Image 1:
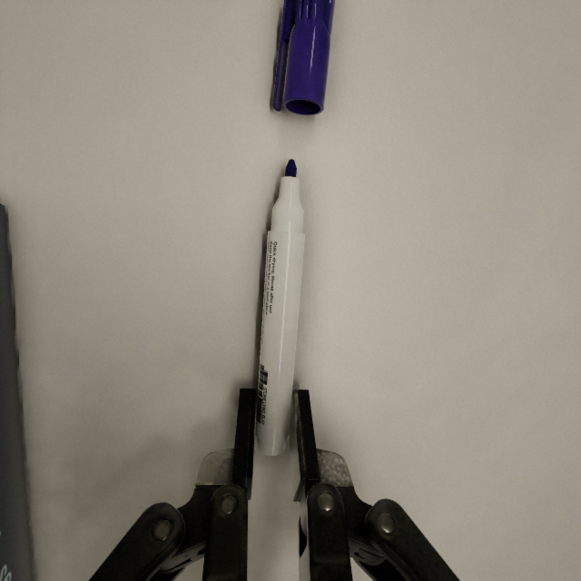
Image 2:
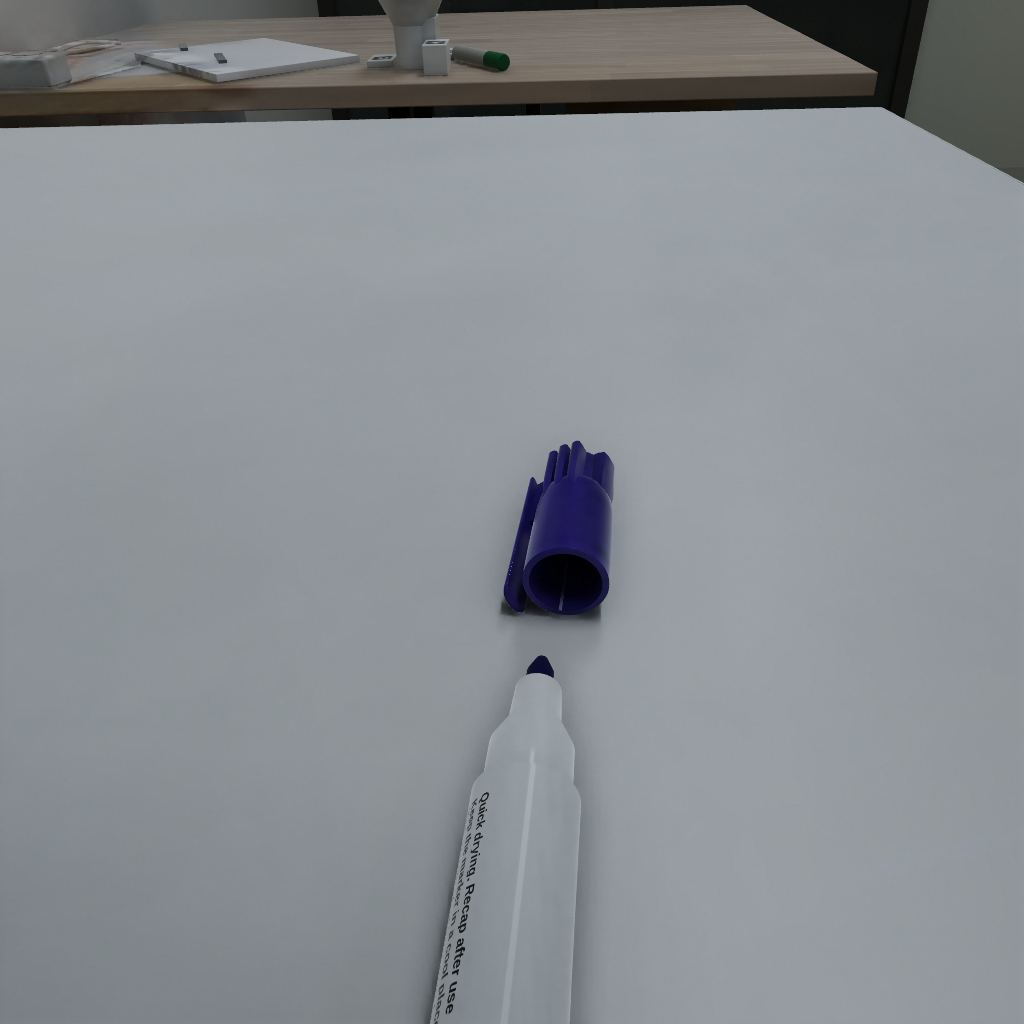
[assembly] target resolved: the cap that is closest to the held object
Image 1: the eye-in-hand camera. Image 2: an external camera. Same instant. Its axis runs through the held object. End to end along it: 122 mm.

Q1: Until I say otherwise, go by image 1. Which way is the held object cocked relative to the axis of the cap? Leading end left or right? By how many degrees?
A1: Left, 2 degrees
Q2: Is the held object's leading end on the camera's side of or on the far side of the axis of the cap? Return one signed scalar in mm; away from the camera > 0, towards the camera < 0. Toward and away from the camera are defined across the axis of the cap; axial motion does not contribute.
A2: 0.3
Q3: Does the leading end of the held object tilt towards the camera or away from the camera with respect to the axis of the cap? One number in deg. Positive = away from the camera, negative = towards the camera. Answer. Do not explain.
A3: 2
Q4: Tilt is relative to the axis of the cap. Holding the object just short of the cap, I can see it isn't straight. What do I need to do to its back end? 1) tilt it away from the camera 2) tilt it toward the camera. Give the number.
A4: 1
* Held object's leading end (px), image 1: [291, 158]
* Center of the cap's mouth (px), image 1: [303, 107]
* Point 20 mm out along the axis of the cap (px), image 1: [297, 162]
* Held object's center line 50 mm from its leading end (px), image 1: [282, 285]
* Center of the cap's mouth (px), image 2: [565, 583]
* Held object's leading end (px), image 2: [542, 657]
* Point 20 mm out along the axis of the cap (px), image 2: [555, 661]
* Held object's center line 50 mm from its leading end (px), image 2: [508, 951]
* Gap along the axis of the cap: 18.7 mm
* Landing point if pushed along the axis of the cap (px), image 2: [553, 584]
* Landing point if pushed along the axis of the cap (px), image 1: [297, 107]
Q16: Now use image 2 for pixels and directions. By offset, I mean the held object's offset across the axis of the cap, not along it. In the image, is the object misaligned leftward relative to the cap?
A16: Yes
